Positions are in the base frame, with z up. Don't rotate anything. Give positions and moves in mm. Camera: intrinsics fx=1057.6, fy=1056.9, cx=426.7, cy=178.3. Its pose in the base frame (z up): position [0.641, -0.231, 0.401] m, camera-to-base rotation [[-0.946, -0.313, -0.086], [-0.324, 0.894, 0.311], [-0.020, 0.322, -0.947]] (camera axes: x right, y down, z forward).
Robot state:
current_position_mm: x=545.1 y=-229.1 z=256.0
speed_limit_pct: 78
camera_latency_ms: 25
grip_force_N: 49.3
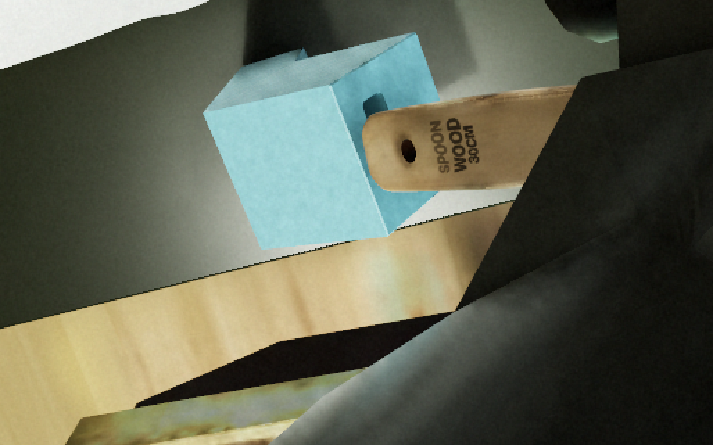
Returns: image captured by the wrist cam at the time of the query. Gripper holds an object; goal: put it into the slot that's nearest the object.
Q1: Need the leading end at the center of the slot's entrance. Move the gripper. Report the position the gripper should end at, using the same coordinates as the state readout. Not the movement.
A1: x=542.8 y=-231.4 z=246.4
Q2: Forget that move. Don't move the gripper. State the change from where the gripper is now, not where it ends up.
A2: x=0.0 y=0.0 z=0.0
